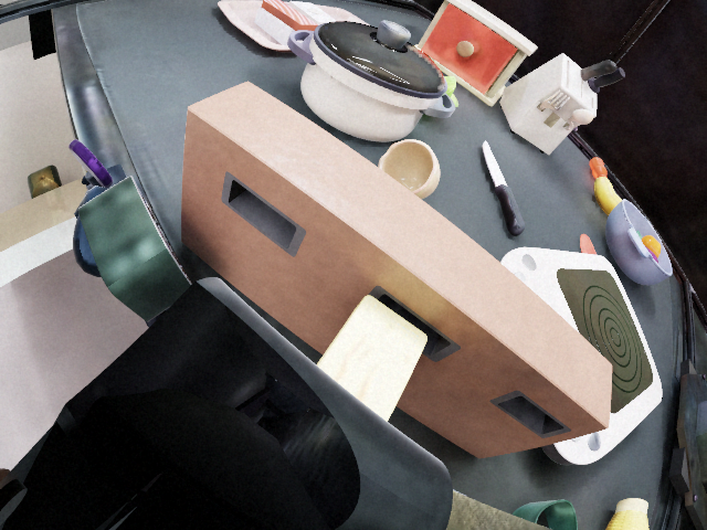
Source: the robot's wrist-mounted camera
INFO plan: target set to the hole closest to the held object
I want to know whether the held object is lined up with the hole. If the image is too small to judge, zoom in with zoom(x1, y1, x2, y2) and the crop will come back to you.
zoom(260, 190, 480, 410)
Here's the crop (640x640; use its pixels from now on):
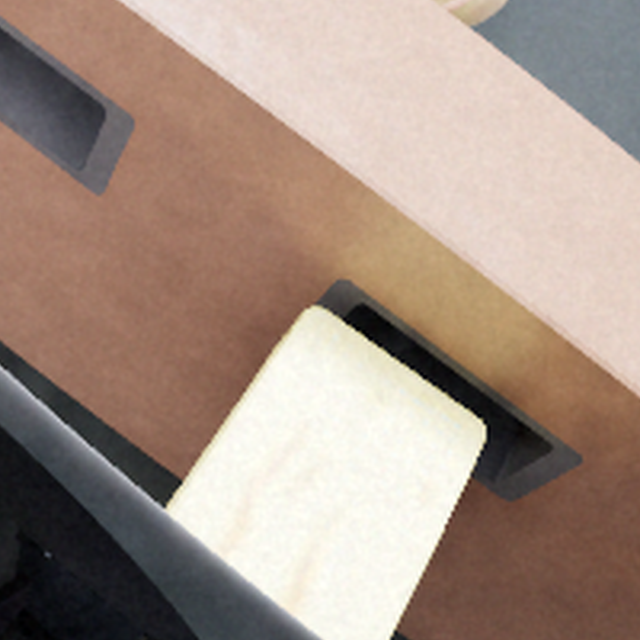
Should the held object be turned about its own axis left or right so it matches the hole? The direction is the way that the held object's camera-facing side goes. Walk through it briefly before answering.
Across its leading end, its midline runs from (298, 317) to (473, 441)
Matched to the hole, that would run from (300, 315) to (470, 442)
So it's rolled about 3° left
=> Right
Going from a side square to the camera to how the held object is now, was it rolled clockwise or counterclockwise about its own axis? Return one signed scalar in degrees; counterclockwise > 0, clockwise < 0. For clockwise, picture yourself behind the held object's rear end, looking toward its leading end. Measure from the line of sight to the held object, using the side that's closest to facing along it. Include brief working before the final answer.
Across its leading end, its midline runs from (298, 317) to (473, 441)
Square to the camera, that would run from (293, 327) to (481, 433)
So it's rolled about 10° clockwise
=> -10
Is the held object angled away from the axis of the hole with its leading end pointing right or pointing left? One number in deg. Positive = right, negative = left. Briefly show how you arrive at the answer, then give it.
Leading end at (387, 380)
20 mm back along its center line: (310, 513)
If it were straight, that would be at (310, 514)
The difference has a component of 0.9 px left
At about 9.51 px/mm, that's 0.9 / 9.51 = 0.1 mm
Its rear end leans asin(0.1 / 20) = 0° that way
=> 0
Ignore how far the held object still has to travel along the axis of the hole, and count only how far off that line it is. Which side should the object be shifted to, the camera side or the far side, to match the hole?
The far side, 3.0 mm.
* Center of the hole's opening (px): (432, 398)
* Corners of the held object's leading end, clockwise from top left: (314, 297), (493, 425), (453, 455), (284, 336)
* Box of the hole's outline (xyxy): [312, 300, 557, 484]
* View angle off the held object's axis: 54°
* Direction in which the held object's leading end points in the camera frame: [0.47, -0.61, 0.64]
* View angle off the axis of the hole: 54°
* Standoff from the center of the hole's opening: 2.9 mm
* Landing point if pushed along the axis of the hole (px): (397, 362)
